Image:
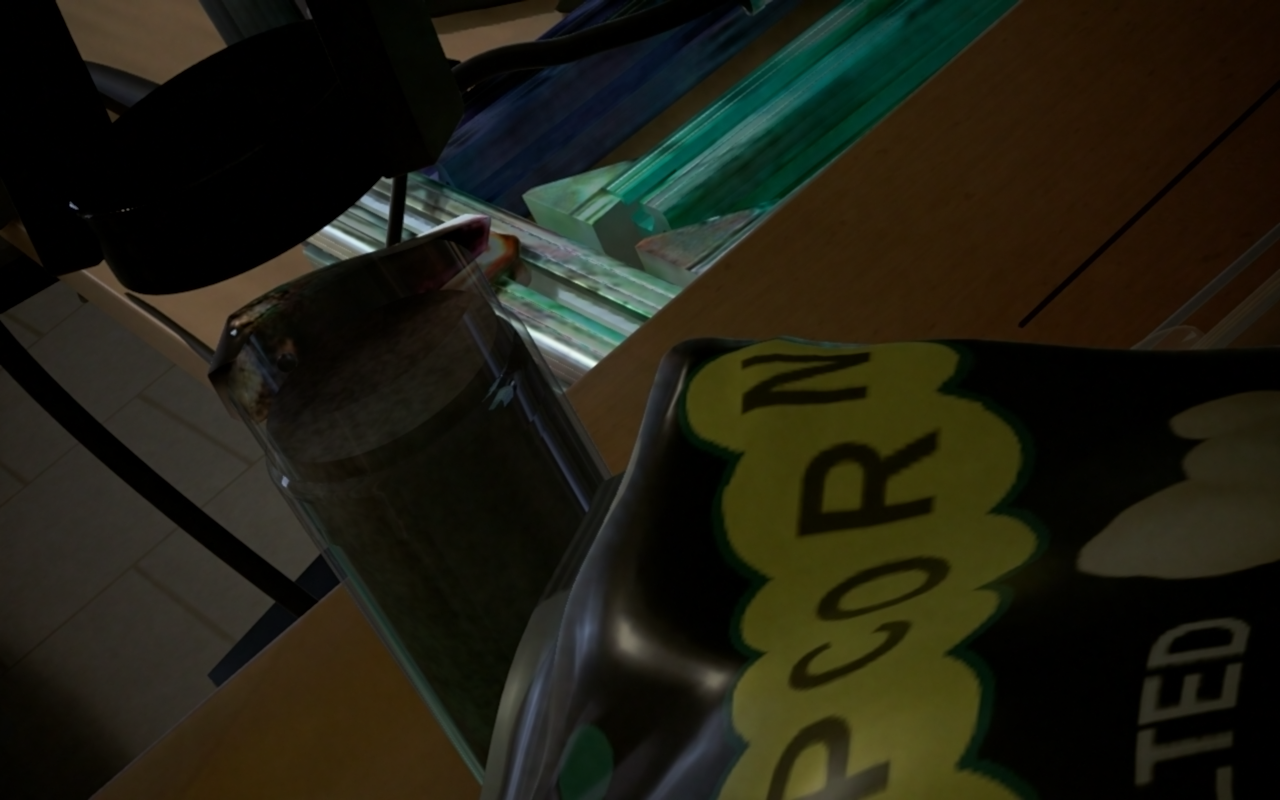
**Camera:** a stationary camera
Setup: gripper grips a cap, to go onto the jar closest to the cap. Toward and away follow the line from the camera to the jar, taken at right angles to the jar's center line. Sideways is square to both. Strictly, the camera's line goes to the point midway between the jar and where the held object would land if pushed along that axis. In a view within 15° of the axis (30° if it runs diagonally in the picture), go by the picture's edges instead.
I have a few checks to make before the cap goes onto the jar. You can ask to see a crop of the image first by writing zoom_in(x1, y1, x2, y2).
zoom_in(0, 0, 570, 570)
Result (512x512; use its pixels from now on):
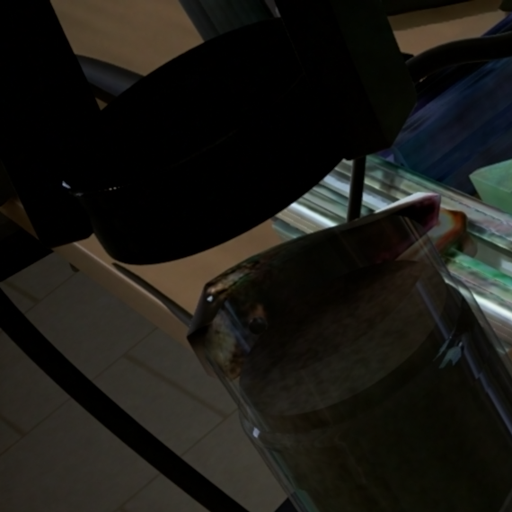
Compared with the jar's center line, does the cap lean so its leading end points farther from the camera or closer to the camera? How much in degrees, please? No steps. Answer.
closer, 2°
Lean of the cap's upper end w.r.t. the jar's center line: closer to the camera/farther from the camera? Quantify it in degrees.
farther, 2°
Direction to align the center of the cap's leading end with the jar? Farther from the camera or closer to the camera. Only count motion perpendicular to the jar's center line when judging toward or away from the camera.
farther
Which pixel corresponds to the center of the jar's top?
(341, 334)
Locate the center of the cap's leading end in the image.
(236, 172)
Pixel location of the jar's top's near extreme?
(373, 384)
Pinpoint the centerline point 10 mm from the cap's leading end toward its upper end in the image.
(202, 116)
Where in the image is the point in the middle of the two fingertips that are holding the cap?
(238, 182)
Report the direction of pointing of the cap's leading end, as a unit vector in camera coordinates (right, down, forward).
[0.42, 0.76, 0.50]
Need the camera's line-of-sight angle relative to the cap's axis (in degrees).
69°
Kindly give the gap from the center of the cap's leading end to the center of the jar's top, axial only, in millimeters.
33 mm
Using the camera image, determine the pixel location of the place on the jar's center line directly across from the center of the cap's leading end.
(235, 167)
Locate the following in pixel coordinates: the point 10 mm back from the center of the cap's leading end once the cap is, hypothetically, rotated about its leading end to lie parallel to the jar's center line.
(202, 117)
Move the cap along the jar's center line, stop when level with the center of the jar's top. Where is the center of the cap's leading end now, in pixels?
(343, 340)
